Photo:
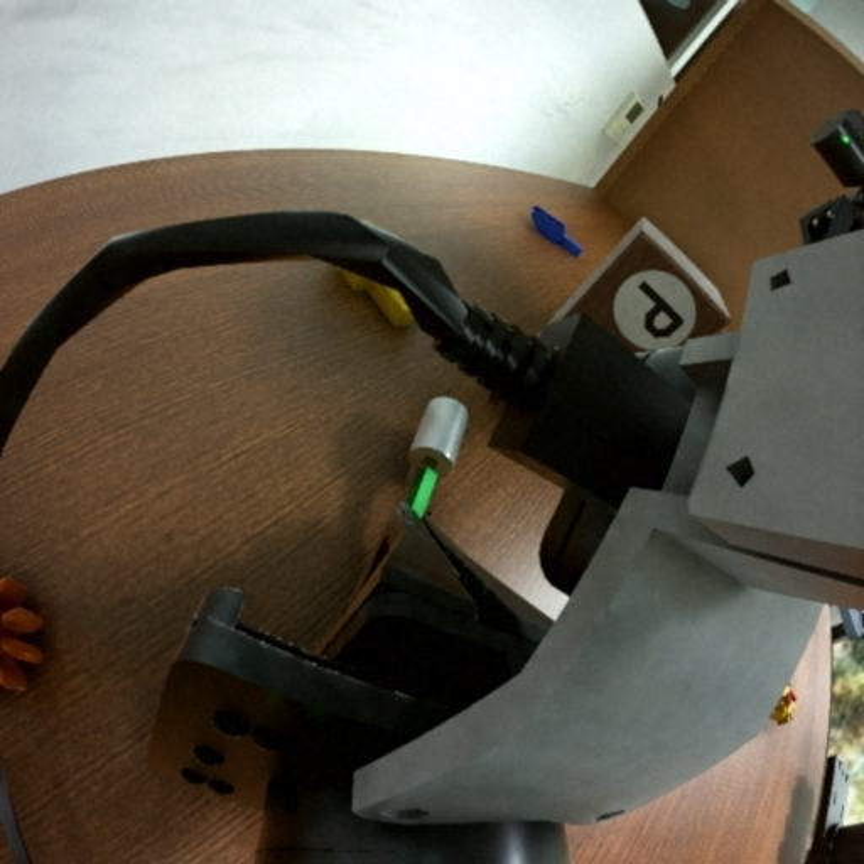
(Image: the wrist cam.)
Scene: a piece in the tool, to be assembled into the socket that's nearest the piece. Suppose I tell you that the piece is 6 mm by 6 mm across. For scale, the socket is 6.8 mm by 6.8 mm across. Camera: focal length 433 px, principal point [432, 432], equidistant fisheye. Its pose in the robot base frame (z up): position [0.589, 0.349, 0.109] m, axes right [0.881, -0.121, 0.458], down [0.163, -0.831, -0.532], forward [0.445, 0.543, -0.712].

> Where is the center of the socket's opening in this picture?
[430, 462]
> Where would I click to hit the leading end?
[429, 468]
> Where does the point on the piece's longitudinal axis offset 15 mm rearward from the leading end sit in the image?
[417, 499]
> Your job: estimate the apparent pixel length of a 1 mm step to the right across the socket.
2.5
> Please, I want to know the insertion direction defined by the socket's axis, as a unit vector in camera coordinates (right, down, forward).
[0.25, -0.69, 0.68]
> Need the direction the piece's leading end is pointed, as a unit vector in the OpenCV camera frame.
[0.29, -0.74, 0.61]
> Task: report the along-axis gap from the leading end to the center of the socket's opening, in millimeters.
0 mm
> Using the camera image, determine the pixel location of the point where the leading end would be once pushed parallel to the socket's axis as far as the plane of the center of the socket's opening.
[429, 467]
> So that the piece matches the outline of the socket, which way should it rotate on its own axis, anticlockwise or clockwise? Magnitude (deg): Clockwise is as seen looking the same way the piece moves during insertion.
Unclear from this view: somewhere between 12 degrees anticlockwise and 53 degrees anticlockwise. A closer look or another angle would help.
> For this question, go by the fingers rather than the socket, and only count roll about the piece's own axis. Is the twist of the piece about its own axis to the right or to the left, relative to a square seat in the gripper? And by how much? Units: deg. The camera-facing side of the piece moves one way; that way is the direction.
Can't tell exactly from this view: probably between 13 degrees left and 28 degrees right. A closer look or another angle would help.
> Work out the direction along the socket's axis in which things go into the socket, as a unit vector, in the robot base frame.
[0.41, 0.91, 0.00]
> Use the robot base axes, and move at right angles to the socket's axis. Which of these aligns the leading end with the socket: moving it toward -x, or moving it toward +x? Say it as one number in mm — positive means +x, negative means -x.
-1
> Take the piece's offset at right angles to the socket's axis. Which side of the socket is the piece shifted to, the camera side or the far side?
The far side, 3 mm.
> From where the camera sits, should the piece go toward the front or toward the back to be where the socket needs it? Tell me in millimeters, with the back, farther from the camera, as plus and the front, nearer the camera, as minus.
-3 mm
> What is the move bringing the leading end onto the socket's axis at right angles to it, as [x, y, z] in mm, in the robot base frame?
[-1.1, 0.5, 3.1]
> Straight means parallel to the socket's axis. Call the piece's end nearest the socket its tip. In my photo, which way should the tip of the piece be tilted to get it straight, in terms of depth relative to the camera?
Away from the camera
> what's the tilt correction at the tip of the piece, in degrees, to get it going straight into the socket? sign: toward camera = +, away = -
-5°
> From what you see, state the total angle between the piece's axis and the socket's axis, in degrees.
5 degrees
